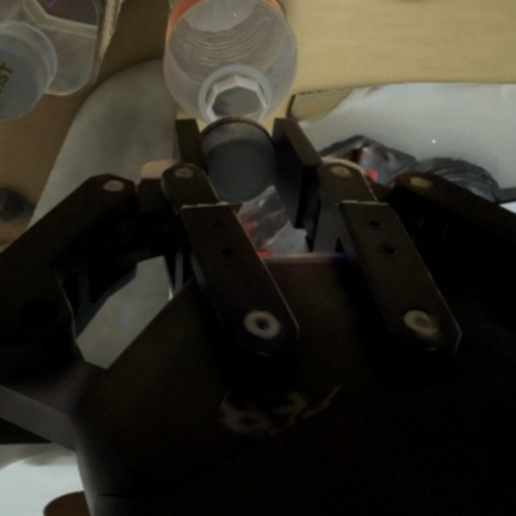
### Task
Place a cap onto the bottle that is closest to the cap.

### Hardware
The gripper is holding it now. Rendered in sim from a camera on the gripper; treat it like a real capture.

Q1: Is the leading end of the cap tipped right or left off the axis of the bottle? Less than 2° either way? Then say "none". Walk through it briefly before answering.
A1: Leading end at [232, 155]
10 mm back along its center line: [237, 169]
If it were straight, that would be at [234, 172]
The difference has a component of 3.0 px right
At about 3.04 px/mm, that's 3.0 / 3.04 = 1.0 mm
Its rear end leans asin(1.0 / 10) = 6° that way, so its leading end points left
Final answer: left

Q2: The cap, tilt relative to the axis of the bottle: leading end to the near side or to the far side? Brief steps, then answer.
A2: Leading end at [232, 155]
10 mm back along its center line: [237, 169]
If it were straight, that would be at [234, 172]
The difference has a component of 1.7 px to the near side
At about 2.48 px/mm, that's 1.7 / 2.48 = 0.7 mm
Its rear end leans asin(0.7 / 10) = 4° that way, so its leading end points to the far side
Final answer: far side
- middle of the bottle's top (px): [236, 109]
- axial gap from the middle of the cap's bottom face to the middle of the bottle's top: 34.9 mm
